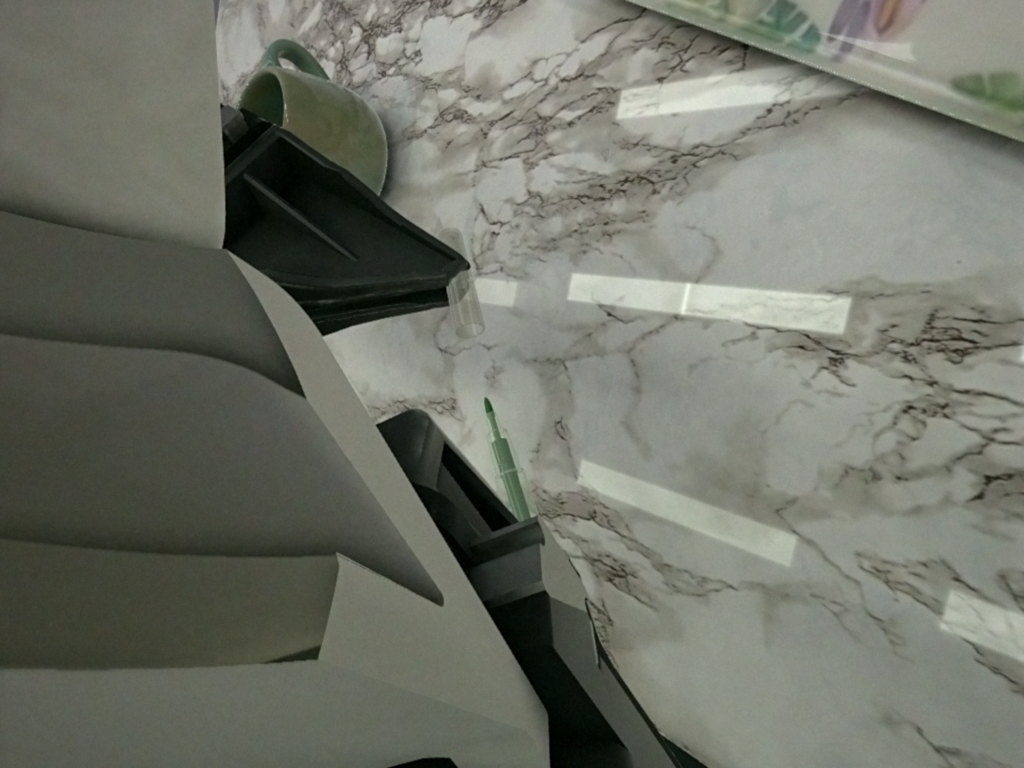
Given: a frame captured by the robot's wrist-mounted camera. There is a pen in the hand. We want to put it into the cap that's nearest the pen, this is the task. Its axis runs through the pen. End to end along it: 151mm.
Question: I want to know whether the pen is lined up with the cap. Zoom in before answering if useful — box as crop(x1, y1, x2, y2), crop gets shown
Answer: crop(400, 250, 590, 440)
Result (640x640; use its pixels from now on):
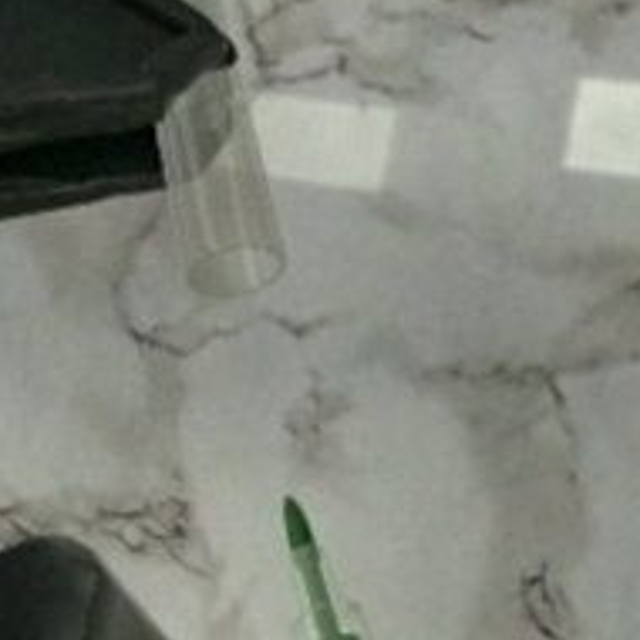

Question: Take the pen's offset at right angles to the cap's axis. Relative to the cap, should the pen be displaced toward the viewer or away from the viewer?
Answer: Toward the viewer

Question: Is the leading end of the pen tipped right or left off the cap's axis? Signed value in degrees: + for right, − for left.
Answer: -4

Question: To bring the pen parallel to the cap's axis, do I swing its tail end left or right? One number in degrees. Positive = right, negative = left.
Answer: -4

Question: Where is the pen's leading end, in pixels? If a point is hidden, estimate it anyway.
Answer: (287, 495)

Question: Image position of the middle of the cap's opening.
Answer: (236, 271)

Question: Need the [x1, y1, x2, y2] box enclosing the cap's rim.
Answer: [194, 248, 278, 293]

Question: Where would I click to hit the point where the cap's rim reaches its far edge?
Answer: (241, 291)

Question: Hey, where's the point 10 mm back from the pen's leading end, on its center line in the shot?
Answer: (316, 587)

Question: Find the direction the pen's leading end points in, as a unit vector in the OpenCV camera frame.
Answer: [-0.29, -0.87, 0.39]

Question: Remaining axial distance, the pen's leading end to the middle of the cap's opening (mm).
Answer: 22.1 mm

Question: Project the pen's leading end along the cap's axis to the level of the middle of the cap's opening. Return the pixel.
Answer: (244, 302)
